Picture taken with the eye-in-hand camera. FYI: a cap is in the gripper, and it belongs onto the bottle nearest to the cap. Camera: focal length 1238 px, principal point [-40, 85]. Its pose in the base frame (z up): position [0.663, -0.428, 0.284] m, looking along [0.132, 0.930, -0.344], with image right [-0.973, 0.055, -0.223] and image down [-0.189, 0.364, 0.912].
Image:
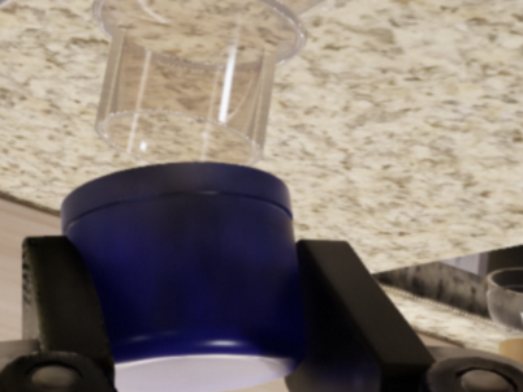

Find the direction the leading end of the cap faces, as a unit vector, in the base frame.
[0.24, 0.06, -0.97]
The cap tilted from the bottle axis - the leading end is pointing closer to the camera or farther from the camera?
Farther
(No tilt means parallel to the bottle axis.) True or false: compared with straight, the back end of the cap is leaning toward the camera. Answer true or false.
true
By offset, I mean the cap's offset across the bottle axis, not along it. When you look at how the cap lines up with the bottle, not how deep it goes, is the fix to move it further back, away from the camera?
Yes
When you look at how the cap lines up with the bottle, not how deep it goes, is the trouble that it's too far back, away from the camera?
No
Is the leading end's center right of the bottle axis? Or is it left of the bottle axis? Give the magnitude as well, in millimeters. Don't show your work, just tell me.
Right, 0.9 mm
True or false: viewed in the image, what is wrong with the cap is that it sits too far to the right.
True
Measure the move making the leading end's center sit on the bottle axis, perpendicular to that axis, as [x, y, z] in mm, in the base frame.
[0.2, 14.2, 0.0]
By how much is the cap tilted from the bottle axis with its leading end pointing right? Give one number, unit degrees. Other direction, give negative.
-14
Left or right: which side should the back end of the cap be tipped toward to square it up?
Left
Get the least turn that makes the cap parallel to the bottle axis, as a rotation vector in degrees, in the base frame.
[-4, 14, 0]
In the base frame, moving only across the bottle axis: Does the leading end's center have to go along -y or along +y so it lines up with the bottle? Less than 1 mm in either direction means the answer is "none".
+y
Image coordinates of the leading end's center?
[173, 202]
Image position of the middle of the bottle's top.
[177, 141]
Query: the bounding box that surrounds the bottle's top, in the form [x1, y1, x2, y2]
[94, 107, 263, 171]
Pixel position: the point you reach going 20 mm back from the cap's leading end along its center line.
[187, 349]
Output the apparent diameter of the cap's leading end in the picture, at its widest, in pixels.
229 px
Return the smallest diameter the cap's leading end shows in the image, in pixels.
75 px
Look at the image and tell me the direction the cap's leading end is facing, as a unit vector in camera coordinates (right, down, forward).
[-0.02, -0.91, 0.42]
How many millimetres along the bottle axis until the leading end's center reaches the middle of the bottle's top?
13.8 mm
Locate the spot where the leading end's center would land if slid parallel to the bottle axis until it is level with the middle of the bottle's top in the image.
[189, 108]
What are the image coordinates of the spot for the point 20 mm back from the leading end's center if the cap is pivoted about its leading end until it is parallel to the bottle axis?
[148, 347]
